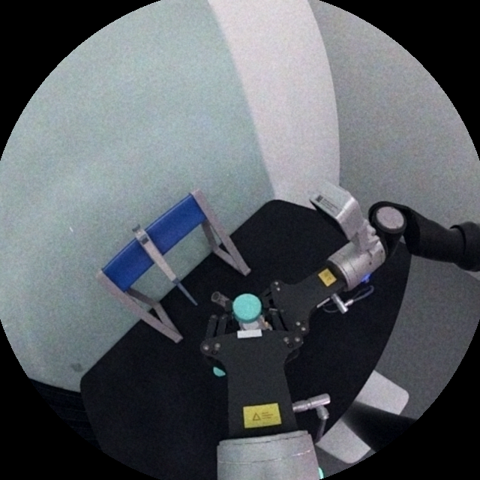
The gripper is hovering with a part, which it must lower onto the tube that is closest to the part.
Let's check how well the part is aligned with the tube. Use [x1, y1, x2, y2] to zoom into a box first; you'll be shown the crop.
[200, 250, 300, 350]
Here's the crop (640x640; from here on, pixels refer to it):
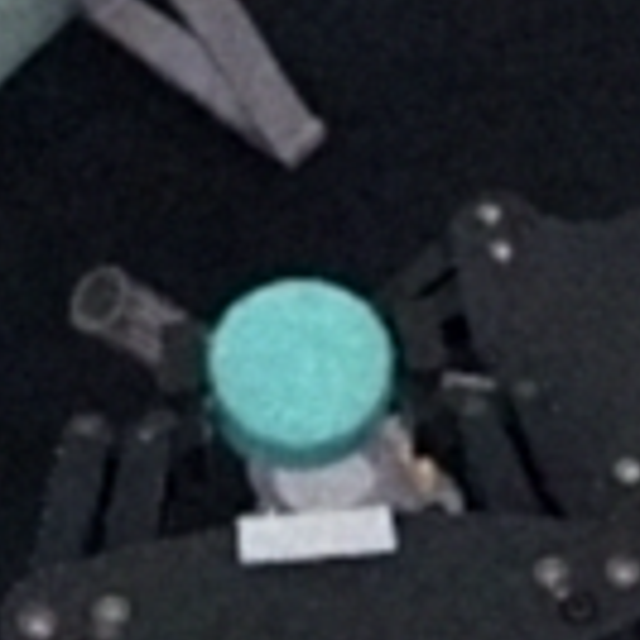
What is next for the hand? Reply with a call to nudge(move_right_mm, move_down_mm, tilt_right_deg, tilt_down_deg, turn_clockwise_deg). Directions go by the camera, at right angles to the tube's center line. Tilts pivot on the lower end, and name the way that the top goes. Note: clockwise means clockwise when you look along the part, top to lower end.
nudge(-2.0, 7.1, -14, -1, 0)
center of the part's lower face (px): (299, 386)
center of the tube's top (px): (315, 454)
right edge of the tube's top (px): (385, 446)
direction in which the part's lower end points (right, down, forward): [0.03, 0.69, 0.73]
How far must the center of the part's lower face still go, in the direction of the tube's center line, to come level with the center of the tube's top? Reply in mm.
Unclear at this size: roughly 18 to 42 mm. A closer look would settle it.
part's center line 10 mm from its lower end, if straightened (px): (285, 367)
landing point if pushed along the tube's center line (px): (324, 421)
